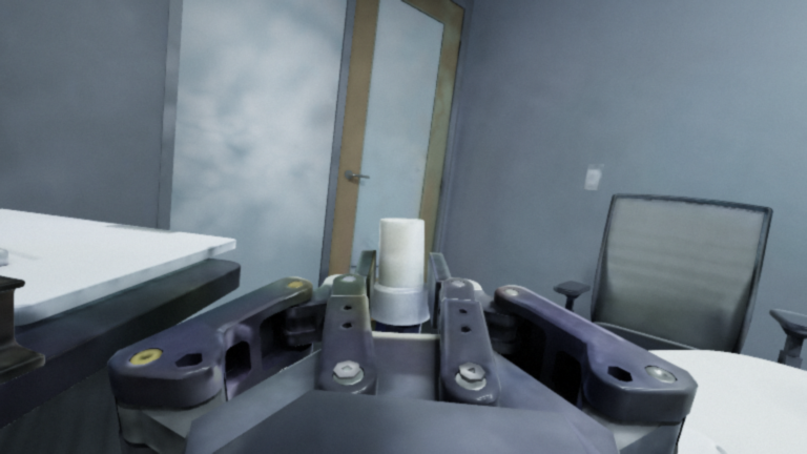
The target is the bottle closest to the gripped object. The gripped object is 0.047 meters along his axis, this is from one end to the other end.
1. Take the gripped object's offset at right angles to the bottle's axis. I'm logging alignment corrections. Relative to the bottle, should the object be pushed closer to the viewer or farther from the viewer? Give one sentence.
It should be pushed farther from the viewer.

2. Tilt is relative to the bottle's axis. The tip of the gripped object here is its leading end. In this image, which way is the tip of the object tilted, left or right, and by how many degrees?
Right, 6.0 degrees

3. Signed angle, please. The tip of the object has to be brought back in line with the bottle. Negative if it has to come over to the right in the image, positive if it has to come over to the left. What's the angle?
6.0°

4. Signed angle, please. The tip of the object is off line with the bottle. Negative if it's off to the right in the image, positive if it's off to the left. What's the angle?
-6.0°
